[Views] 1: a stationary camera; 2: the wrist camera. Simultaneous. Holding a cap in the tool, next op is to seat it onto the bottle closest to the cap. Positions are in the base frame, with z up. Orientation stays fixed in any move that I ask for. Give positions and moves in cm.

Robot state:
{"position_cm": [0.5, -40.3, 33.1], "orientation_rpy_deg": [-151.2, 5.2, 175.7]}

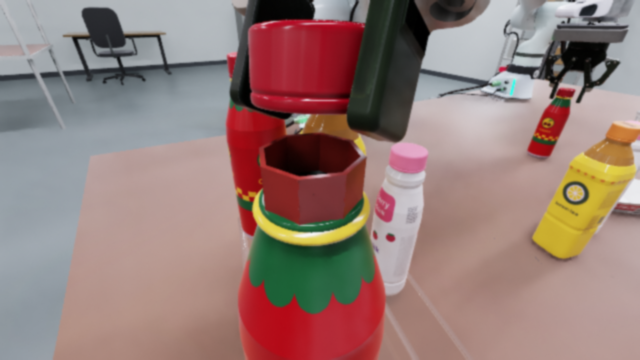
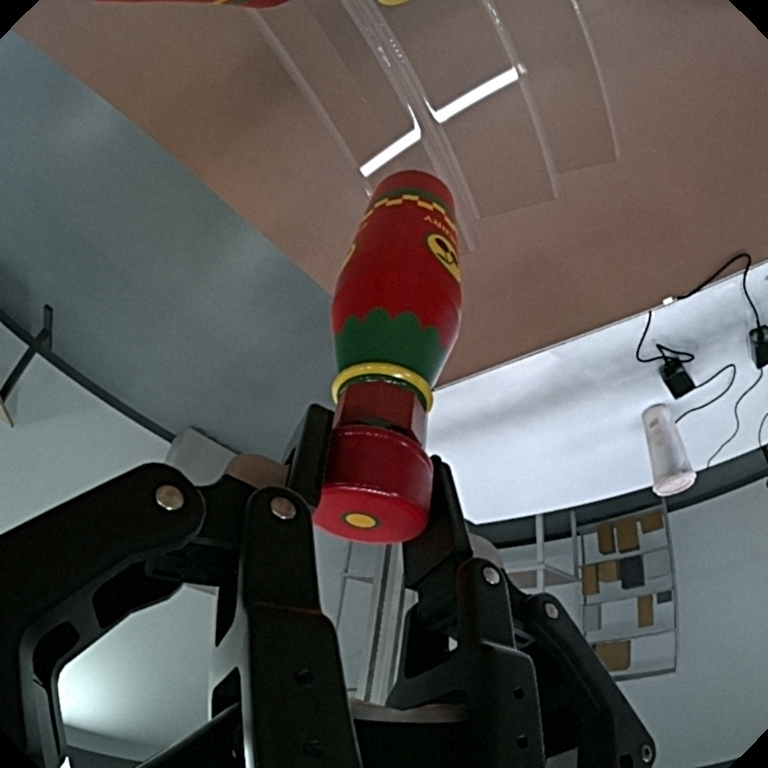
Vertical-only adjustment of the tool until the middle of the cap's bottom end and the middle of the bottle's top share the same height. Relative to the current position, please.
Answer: [0.0, 0.0, -1.1]

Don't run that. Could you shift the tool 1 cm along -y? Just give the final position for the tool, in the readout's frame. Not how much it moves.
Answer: [0.5, -41.3, 33.1]

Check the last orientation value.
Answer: [-151.2, 5.2, 175.7]
